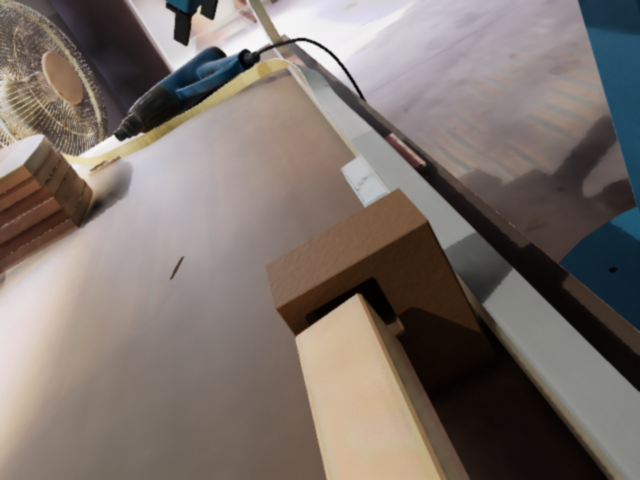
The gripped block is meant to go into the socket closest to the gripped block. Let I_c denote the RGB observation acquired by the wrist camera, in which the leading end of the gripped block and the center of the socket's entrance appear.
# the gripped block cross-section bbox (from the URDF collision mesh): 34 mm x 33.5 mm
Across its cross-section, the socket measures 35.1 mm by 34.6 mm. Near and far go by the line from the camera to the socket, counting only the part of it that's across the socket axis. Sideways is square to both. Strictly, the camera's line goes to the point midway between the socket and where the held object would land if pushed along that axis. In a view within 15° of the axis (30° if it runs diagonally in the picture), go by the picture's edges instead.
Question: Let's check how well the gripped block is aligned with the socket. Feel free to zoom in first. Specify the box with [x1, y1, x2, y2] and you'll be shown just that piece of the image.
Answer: [200, 170, 510, 480]
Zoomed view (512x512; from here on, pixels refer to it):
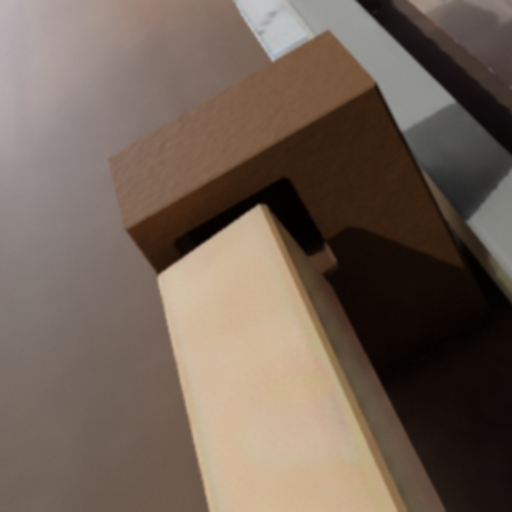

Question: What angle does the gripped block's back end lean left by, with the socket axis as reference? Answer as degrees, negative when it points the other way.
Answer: 1

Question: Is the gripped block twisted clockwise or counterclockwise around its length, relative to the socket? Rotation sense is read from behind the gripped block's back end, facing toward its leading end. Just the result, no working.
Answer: counterclockwise

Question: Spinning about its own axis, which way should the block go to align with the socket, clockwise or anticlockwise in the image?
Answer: It should go clockwise.

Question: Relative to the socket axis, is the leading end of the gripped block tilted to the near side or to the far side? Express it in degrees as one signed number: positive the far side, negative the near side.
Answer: 2

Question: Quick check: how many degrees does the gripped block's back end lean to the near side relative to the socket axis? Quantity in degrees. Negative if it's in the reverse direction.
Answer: 2

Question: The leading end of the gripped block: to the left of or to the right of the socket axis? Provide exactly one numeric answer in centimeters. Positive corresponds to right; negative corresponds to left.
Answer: -0.59

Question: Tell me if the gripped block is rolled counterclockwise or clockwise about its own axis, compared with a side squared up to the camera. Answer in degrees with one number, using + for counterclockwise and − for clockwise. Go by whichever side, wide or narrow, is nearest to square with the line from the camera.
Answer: 17

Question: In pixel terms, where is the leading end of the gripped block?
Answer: (245, 281)

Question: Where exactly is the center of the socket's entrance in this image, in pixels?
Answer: (258, 255)

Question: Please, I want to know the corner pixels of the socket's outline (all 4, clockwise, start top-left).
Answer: (171, 241), (286, 174), (341, 268), (232, 330)

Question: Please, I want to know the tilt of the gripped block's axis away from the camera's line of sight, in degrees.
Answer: 35

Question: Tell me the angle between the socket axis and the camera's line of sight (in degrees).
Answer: 36

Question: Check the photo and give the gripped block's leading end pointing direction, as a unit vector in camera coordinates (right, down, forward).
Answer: [-0.16, -0.40, 0.90]

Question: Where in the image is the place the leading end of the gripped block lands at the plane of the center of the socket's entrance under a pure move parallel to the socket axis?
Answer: (237, 261)

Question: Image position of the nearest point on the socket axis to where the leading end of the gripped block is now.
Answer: (267, 275)
